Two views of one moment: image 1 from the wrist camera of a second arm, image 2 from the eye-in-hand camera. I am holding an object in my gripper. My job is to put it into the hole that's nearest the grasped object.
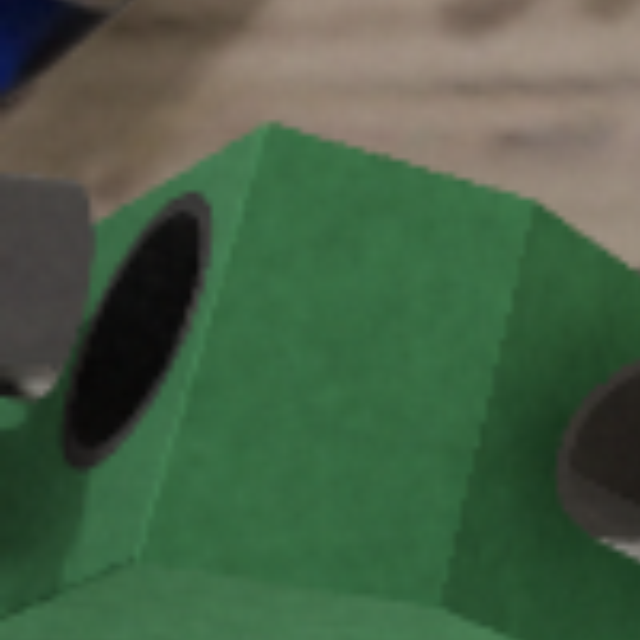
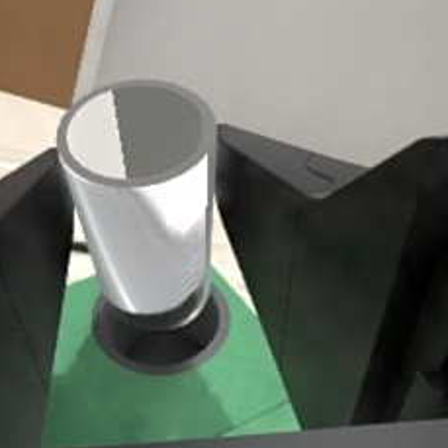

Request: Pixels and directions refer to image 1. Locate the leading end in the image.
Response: (55, 289)
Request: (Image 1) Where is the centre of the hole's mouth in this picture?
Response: (136, 328)
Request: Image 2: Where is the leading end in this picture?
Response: (154, 282)
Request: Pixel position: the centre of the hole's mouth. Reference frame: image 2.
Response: (158, 314)
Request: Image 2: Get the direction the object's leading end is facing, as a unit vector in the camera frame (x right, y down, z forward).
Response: [0.14, 0.59, 0.80]
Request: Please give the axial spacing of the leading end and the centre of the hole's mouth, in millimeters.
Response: 11.4 mm
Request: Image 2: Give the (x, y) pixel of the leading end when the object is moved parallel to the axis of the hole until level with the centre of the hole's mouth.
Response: (157, 306)
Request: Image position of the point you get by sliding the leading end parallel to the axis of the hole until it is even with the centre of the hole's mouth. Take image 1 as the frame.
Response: (144, 309)
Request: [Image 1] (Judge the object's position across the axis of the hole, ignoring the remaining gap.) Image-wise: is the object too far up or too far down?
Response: Too far up
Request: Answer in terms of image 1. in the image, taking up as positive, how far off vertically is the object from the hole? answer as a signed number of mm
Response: +3.0 mm
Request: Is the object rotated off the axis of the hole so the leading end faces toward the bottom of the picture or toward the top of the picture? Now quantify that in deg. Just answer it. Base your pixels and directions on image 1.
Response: up, 11°
